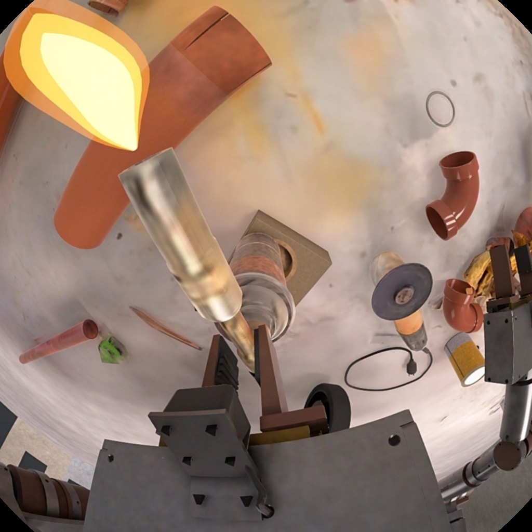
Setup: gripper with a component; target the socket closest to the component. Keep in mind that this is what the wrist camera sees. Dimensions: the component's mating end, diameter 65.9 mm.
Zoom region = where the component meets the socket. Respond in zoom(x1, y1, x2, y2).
zoom(140, 160, 380, 400)
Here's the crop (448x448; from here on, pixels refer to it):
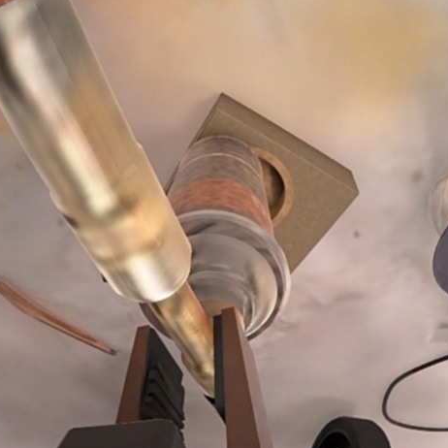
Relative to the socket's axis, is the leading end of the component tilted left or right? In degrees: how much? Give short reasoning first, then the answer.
Leading end at (220, 176)
50 mm back along its center line: (217, 198)
If it were straight, that would be at (213, 209)
The difference has a component of 2.8 px right
At about 1.48 px/mm, that's 2.8 / 1.48 = 1.9 mm
Its back end leans asin(1.9 / 50) = 2° that way, so its leading end points left
Final answer: left, 2 deg
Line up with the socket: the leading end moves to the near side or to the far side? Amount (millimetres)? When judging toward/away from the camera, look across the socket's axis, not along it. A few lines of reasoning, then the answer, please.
Leading end at (220, 176), socket at (241, 193)
Gap along the axis ≈ 5.8 mm
Pushed straight in, it lands at (220, 173)
Its miss has a component of 16.7 px to the near side
Scale that way ≈ 1.11 px/mm
Offset = 16.7 / 1.11 = 15.0 mm
Final answer: far side, 15.0 mm
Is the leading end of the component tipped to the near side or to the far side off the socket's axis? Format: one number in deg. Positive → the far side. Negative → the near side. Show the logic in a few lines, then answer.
If it were straight, the component would be seen about 27° from end-on
It's seen about 17° from end-on
Its back end leans 27 - 17 = 10° to the near side, so its leading end points to the far side
Final answer: 10
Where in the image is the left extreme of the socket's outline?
(198, 186)
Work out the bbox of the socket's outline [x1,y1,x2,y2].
[198, 153, 285, 229]
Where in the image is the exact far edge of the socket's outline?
(235, 229)
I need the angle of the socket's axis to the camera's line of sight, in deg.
29 deg
